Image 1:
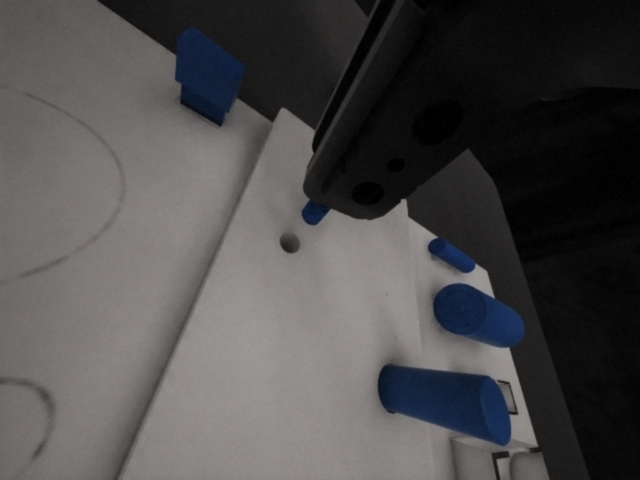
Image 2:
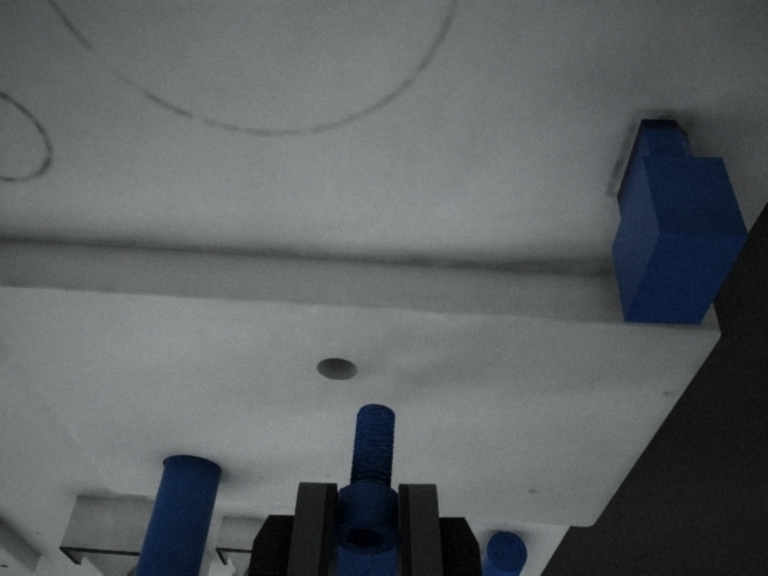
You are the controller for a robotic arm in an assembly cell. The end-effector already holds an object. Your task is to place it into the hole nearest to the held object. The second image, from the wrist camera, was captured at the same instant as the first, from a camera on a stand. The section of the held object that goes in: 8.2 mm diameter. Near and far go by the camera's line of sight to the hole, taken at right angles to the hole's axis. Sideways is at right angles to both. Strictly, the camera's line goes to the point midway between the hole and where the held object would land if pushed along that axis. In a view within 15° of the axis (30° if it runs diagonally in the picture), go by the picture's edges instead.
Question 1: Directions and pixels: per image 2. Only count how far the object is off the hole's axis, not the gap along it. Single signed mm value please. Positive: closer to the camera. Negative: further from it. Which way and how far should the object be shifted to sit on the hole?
2
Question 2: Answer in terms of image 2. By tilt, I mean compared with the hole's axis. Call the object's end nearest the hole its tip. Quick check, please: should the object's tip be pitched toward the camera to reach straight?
Yes
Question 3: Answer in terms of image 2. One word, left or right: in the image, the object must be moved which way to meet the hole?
left
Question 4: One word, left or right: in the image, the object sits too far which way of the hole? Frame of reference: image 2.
right
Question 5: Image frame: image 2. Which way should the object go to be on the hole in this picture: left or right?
left
